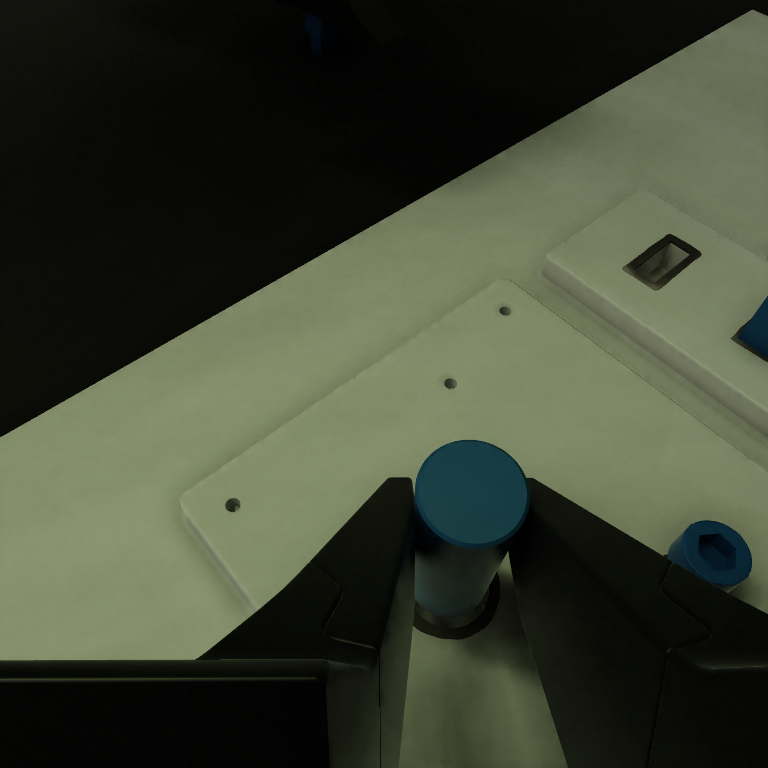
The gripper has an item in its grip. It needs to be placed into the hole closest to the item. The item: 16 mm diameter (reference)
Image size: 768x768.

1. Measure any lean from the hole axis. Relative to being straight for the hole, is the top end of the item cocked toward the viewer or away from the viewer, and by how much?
Toward the viewer, 5.6°
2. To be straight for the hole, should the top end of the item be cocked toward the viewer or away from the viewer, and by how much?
Away from the viewer, 5.6°
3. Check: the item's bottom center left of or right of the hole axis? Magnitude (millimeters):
0.6 mm left
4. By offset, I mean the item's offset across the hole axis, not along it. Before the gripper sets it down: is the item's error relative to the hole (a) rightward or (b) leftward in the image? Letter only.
b
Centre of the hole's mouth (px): (448, 586)
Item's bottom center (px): (447, 577)
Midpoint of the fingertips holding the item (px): (448, 507)
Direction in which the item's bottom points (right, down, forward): [0.01, 0.50, 0.86]
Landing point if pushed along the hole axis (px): (445, 584)
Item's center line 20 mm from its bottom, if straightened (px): (457, 539)
